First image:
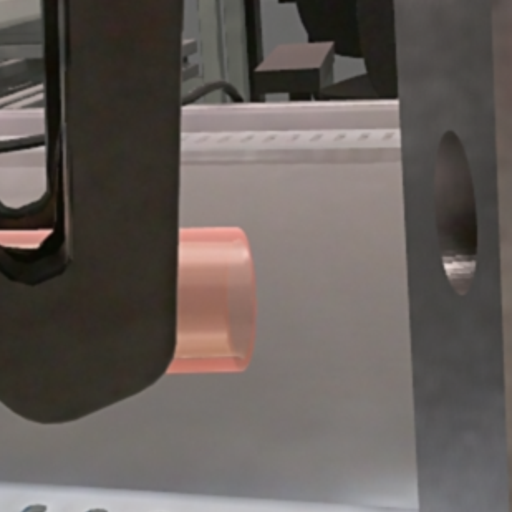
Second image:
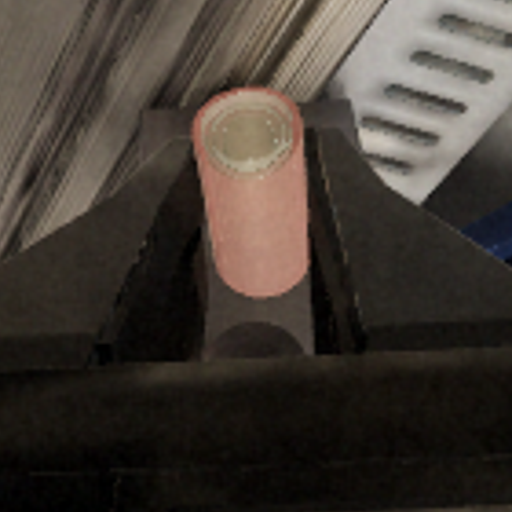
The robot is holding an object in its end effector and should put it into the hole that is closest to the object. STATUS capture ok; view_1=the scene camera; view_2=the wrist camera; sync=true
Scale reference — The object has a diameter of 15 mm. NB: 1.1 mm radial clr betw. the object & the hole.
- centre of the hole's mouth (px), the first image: (454, 212)
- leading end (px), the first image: (239, 299)
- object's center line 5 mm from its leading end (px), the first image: (192, 300)
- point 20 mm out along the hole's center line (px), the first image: (262, 229)
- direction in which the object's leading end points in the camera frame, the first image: [0.98, -0.02, 0.22]
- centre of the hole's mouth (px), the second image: (257, 368)
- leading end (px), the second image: (262, 252)
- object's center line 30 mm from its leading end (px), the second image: (250, 150)
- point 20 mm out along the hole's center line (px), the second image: (266, 303)
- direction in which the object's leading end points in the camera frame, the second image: [0.04, 0.63, 0.78]
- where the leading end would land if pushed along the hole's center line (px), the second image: (252, 328)
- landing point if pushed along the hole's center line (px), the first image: (456, 280)
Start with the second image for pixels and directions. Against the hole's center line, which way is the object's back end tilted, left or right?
left
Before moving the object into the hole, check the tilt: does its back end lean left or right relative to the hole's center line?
left
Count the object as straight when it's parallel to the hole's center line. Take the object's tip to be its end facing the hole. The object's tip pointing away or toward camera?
away
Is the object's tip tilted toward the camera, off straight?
No.
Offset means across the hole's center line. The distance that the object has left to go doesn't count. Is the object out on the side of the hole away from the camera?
Yes
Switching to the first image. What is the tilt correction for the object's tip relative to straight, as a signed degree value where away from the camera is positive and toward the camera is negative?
-9°
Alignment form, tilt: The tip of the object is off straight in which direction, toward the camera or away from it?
The tip is off straight by 9° away from the camera.
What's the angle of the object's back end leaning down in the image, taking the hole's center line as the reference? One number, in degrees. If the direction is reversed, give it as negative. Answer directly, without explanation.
-4
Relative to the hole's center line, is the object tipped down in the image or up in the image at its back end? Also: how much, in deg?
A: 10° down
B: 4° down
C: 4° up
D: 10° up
C
